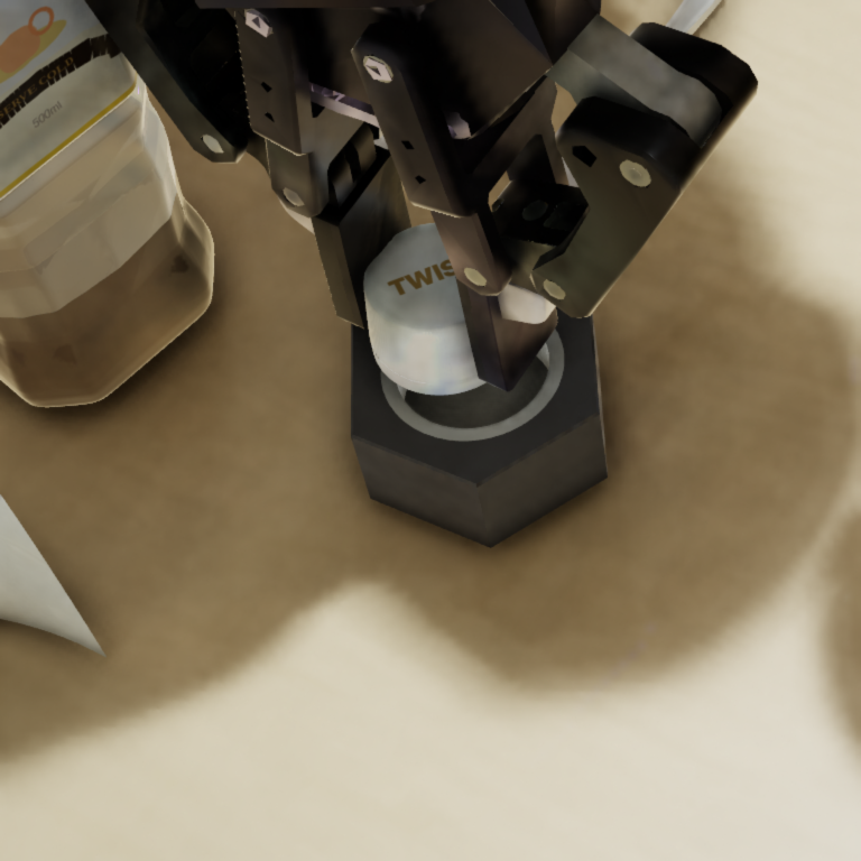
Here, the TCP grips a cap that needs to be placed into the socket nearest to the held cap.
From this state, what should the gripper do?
Shift the cap 4 mm right and 6 mm to the near side. Then slide it straight in.
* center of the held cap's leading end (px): (445, 336)
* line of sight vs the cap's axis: 38°

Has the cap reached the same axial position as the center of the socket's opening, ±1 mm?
no
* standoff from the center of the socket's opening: 4 mm
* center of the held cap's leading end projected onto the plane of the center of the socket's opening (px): (447, 346)
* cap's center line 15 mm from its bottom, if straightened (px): (436, 295)
